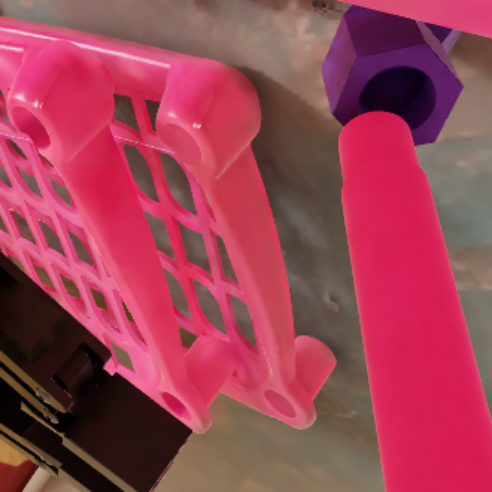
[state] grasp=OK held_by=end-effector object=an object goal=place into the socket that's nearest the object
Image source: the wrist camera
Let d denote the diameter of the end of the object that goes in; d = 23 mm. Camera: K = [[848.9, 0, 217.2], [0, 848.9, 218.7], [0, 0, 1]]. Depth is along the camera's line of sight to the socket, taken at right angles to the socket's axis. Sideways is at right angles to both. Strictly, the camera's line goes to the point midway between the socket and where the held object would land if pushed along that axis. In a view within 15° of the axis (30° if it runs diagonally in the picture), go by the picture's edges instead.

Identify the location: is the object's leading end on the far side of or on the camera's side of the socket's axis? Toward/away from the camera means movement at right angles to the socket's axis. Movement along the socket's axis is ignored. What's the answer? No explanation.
Far side
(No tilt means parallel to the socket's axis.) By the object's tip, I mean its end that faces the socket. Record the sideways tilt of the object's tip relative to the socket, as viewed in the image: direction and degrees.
Right, 4°
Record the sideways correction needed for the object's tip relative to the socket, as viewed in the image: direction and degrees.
Left, 4°
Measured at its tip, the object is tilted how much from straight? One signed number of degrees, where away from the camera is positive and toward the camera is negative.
-8°
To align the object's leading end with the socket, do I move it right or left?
Right
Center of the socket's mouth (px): (397, 101)
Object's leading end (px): (374, 138)
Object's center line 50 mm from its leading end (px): (397, 254)
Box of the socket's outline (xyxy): [358, 66, 436, 135]
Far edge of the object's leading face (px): (383, 163)
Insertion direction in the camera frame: [-0.01, -0.59, 0.81]
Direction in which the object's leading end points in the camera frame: [0.00, -0.70, 0.71]
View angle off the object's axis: 41°
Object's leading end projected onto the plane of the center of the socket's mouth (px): (372, 131)
